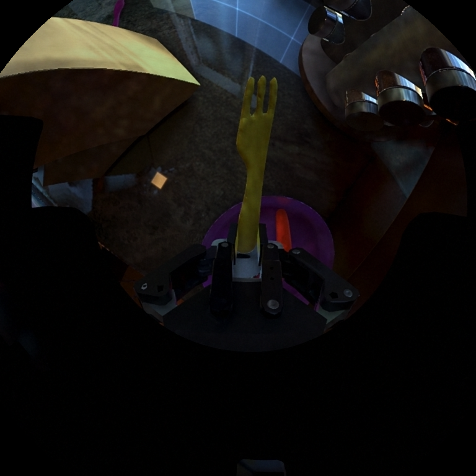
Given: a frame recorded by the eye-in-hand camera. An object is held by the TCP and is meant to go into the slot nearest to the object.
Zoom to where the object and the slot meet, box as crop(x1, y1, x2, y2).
crop(180, 190, 280, 290)
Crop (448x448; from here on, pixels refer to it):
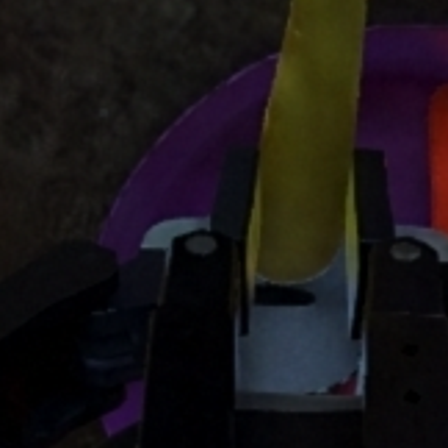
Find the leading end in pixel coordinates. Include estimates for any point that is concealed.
[287, 281]
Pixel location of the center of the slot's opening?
[267, 295]
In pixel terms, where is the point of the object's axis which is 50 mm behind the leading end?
[305, 112]
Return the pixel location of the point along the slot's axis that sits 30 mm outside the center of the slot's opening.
[290, 207]
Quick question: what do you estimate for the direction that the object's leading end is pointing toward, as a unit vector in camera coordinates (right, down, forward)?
[-0.05, 0.71, 0.71]
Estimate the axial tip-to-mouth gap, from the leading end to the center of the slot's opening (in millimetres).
5.9 mm
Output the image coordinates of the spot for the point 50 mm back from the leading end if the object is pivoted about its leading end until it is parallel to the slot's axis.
[332, 116]
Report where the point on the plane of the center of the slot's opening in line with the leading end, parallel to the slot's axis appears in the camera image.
[282, 297]
